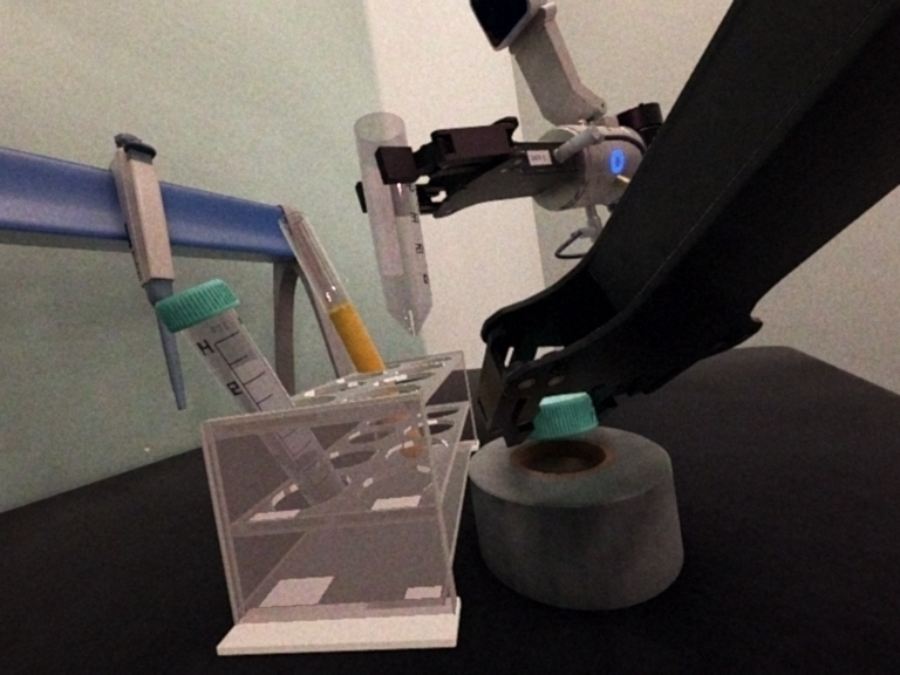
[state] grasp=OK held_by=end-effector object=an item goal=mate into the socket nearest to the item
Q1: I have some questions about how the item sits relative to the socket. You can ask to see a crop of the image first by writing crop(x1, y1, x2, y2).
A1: crop(500, 340, 670, 510)
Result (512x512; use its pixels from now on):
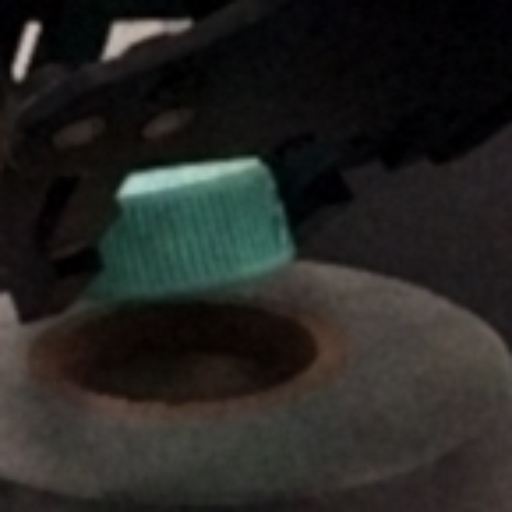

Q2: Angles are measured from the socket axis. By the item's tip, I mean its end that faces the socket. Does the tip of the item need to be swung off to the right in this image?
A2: No.

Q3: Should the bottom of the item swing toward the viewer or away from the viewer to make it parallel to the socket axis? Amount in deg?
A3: Away, 9°

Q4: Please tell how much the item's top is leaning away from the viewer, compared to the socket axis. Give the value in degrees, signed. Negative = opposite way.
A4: +9

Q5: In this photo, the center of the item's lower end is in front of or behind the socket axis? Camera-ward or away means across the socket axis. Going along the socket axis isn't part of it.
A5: Behind

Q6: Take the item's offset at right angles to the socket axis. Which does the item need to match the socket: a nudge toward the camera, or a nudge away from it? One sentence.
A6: It needs a nudge toward the camera.

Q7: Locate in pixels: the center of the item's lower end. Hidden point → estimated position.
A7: (174, 272)

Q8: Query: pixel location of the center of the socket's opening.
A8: (180, 347)

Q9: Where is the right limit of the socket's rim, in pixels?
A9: (316, 339)

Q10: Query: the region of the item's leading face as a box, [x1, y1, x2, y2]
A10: [61, 246, 295, 301]

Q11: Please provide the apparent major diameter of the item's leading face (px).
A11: 237 px

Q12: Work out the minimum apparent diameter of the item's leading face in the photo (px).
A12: 41 px

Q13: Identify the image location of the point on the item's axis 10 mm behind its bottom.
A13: (158, 205)

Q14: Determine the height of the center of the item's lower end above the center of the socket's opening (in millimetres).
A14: 6 mm

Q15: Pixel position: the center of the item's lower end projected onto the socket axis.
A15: (174, 305)

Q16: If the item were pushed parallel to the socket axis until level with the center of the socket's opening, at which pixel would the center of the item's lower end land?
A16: (180, 310)
